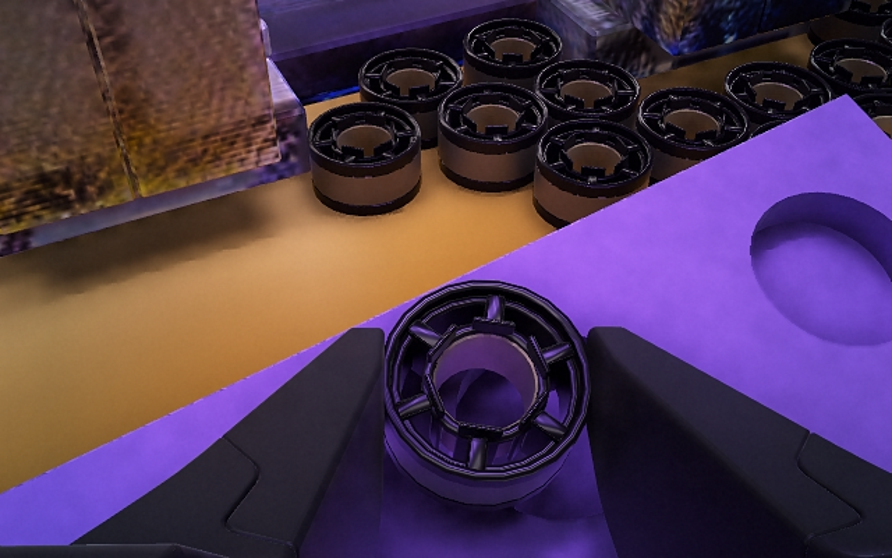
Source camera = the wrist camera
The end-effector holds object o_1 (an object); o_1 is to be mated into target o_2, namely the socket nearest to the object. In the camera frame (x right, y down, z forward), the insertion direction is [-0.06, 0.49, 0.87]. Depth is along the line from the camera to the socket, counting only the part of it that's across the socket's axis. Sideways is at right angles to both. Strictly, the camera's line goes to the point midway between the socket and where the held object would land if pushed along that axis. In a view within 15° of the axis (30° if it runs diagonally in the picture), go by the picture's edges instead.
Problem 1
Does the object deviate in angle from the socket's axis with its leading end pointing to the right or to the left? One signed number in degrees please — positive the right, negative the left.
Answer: 0
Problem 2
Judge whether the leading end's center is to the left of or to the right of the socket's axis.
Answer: left
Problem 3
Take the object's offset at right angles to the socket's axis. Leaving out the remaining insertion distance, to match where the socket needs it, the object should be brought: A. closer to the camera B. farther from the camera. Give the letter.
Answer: B
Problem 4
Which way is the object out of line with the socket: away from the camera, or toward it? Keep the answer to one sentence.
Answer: It is out of line toward the camera.
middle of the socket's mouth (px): (554,420)
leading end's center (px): (477,414)
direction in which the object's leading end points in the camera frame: [-0.05, 0.47, 0.88]
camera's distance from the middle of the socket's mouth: 12.6 cm
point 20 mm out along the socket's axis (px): (583,358)
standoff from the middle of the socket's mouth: 2 mm
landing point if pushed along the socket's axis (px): (476,418)
